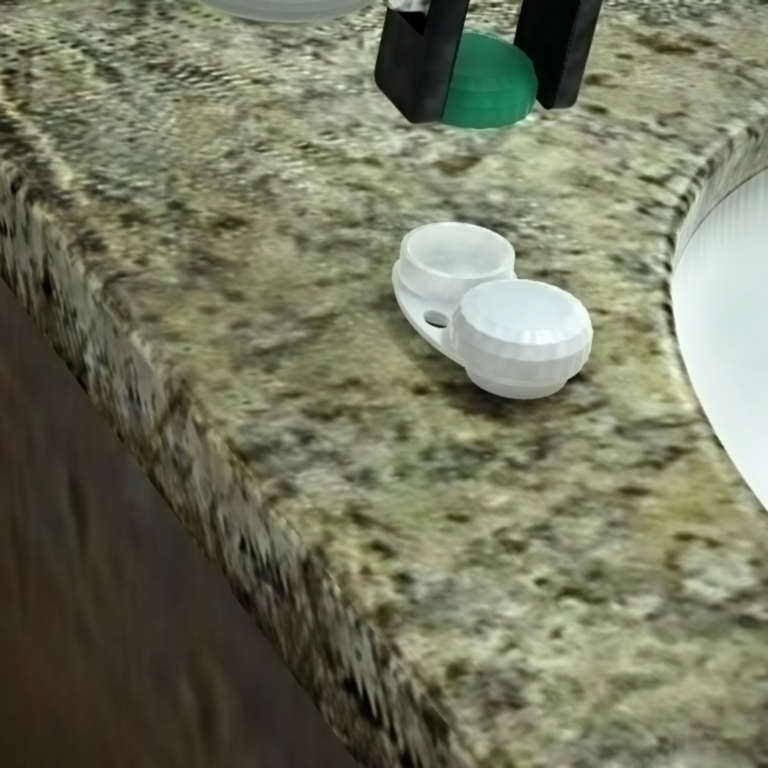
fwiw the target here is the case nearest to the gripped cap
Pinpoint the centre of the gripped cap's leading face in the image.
[465, 95]
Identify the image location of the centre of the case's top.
[458, 249]
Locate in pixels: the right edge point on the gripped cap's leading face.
[534, 104]
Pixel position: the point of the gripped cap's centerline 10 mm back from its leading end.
[471, 56]
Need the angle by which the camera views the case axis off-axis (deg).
61.1
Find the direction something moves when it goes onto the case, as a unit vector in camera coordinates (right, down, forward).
[-0.08, 0.84, 0.53]
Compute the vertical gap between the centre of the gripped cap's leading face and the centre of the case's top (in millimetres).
37.7
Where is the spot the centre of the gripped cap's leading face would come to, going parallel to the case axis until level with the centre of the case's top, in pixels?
[449, 239]
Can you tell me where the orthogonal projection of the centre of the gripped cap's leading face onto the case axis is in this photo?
[474, 103]
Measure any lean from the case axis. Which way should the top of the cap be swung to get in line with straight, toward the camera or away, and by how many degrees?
Away from the camera, 2.7°
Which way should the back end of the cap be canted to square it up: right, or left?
It should be canted left.
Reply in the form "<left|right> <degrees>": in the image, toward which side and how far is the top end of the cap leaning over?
right 1.9
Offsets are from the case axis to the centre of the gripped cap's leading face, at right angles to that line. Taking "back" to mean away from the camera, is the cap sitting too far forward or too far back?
too far back
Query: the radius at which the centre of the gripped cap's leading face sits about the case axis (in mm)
4.6
